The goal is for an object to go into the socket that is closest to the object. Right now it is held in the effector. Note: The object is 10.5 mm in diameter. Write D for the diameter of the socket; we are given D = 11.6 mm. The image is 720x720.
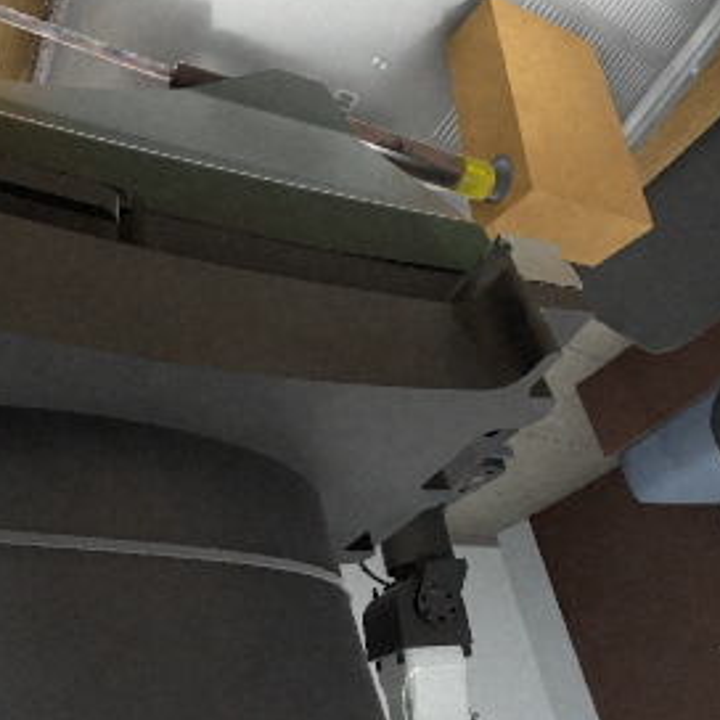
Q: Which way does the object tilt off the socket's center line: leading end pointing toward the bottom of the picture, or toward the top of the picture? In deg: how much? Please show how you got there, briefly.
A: Leading end at (486, 183)
50 mm back along its center line: (318, 126)
If it were straight, that would be at (316, 128)
The difference has a component of 2.8 px toward the top of the picture
At about 4.26 px/mm, that's 2.8 / 4.26 = 0.7 mm
Its rear end leans asin(0.7 / 50) = 1° that way, so its leading end points toward the bottom of the picture
Answer: 1° down
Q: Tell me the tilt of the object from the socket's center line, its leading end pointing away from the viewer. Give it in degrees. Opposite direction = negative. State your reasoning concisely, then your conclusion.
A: If it were straight, the object would be seen about 56° from end-on
It's seen about 55° from end-on
Its rear end leans 56 - 55 = 1° toward the viewer, so its leading end points away from the viewer
Answer: 1
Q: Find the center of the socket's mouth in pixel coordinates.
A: (497, 179)
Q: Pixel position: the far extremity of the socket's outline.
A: (486, 176)
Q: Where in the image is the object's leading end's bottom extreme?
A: (480, 200)
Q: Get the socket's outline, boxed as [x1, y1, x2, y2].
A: [484, 159, 510, 199]
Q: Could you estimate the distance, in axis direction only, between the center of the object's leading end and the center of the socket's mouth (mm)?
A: 5.2
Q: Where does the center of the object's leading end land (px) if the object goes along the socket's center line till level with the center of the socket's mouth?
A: (501, 187)
